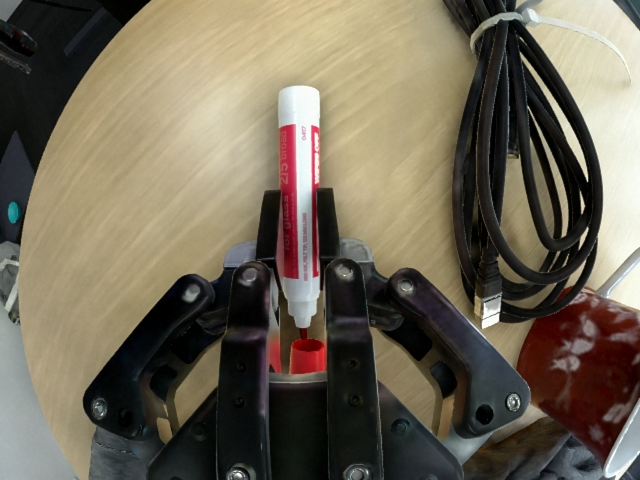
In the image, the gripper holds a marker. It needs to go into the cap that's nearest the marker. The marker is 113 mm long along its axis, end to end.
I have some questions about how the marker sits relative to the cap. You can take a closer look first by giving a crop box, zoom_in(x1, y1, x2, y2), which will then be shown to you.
zoom_in(250, 270, 350, 370)
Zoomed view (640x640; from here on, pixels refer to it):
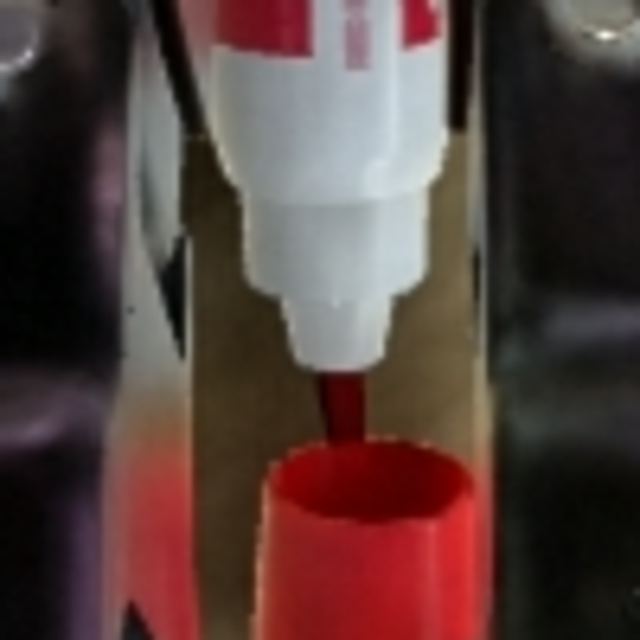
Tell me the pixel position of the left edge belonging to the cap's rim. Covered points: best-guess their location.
(275, 481)
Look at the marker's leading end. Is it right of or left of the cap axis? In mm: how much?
Left, 2 mm
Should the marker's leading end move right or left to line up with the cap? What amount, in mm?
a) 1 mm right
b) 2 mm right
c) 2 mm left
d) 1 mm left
b
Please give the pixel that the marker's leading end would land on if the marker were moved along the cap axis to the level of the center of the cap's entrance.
(344, 469)
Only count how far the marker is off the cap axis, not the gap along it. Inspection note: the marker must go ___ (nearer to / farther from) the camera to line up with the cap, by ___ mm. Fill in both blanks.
Nearer to, 2 mm
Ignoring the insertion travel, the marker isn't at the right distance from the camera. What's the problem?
It's too far from the camera.
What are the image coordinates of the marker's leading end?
(344, 437)
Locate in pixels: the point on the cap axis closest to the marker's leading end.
(370, 448)
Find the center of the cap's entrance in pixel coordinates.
(370, 481)
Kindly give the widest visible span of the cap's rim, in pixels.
190 px
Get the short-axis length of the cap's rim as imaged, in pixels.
81 px
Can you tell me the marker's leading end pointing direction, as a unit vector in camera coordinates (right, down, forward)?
[0.02, 0.99, 0.12]
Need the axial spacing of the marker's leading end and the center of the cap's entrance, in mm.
3 mm
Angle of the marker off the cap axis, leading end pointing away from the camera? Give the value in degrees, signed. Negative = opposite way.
1
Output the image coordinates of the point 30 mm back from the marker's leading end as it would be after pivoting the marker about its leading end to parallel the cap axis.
(338, 43)
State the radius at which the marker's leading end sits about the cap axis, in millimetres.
3 mm
